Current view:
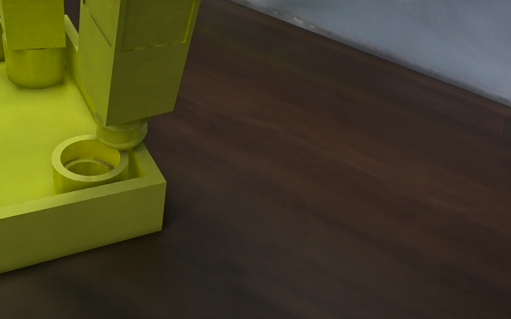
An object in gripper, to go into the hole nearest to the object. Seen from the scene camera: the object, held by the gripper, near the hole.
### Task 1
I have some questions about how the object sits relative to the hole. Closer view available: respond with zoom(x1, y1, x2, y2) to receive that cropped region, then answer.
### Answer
zoom(0, 0, 270, 270)
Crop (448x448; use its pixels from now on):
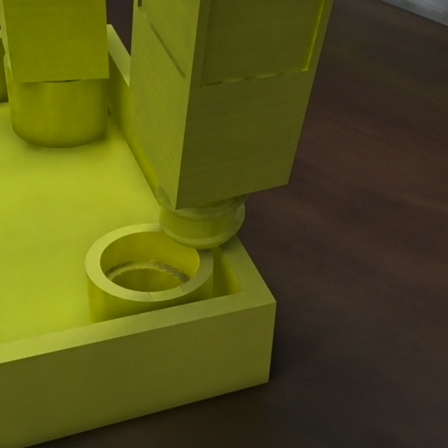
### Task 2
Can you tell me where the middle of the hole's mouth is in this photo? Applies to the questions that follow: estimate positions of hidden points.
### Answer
x=150, y=260
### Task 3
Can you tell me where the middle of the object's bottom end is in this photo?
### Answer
x=197, y=222
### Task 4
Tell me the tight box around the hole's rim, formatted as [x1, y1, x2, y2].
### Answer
[100, 231, 199, 292]
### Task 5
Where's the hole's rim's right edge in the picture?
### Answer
x=199, y=260
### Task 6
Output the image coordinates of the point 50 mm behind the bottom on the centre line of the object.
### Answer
x=218, y=78
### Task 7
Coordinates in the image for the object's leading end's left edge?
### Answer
x=157, y=219
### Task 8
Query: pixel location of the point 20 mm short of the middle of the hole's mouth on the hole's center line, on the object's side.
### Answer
x=149, y=198
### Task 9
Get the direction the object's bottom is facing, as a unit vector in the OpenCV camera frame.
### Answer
[-0.29, 0.63, 0.72]
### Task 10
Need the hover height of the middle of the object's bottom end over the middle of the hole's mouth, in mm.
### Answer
4 mm
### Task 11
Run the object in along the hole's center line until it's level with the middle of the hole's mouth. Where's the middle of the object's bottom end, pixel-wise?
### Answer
x=197, y=233
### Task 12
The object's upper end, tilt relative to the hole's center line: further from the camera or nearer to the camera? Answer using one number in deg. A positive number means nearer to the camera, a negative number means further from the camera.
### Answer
+11.1
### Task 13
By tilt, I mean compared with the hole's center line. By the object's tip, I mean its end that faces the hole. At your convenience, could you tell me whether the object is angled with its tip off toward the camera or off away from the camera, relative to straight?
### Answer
Away
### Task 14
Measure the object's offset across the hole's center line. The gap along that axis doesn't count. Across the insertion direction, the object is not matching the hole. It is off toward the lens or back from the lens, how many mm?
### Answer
Back from the lens, 12 mm.
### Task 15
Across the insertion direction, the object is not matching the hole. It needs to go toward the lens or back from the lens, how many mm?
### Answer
Toward the lens, 12 mm.
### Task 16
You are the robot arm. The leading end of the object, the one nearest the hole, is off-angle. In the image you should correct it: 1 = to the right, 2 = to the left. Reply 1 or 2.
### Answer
1
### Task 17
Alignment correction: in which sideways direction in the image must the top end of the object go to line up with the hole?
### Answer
Left
